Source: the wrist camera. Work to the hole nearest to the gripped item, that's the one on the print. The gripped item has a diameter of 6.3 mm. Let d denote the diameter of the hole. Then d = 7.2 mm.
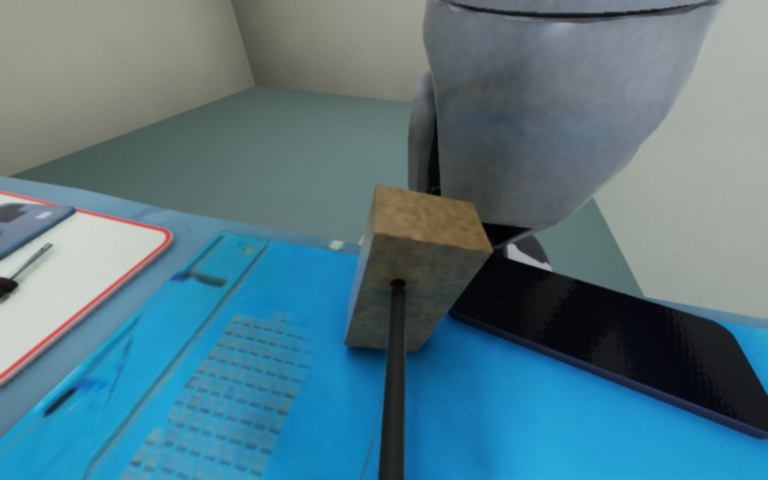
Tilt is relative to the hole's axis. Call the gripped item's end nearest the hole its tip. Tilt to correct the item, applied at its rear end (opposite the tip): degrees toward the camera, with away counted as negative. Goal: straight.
-10°

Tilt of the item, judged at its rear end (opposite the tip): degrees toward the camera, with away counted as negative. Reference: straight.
10°

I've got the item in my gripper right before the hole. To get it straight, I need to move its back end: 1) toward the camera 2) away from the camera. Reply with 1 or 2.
2

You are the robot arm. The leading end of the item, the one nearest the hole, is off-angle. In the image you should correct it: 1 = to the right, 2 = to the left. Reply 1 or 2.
2

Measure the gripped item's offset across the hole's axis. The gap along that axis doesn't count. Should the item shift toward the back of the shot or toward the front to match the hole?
Toward the front

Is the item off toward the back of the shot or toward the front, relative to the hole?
Toward the back

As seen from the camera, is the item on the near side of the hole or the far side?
far
